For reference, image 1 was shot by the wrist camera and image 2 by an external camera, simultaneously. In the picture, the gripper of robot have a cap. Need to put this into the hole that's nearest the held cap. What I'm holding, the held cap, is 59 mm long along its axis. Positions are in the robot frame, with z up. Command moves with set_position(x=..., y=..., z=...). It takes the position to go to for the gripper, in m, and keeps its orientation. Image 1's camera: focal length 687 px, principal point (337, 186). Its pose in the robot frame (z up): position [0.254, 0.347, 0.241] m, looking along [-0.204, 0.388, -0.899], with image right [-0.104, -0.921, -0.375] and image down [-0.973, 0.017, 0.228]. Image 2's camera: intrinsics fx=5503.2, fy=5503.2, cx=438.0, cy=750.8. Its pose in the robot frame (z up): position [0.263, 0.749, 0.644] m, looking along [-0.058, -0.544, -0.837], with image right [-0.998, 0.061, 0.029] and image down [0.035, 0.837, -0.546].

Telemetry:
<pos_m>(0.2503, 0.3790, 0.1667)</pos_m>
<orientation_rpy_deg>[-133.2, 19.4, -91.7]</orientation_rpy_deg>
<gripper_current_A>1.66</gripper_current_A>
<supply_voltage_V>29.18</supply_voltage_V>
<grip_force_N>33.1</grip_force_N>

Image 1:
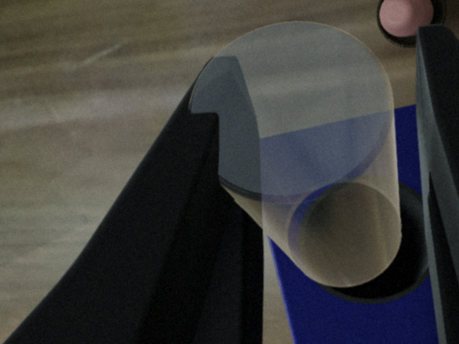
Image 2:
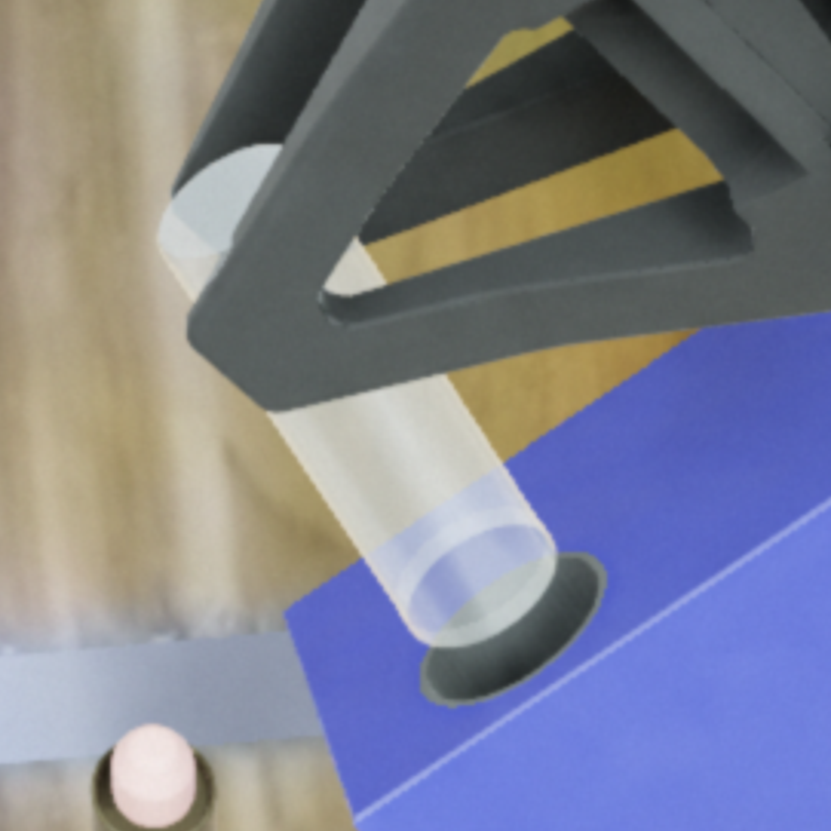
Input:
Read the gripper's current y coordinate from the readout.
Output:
0.3790 m
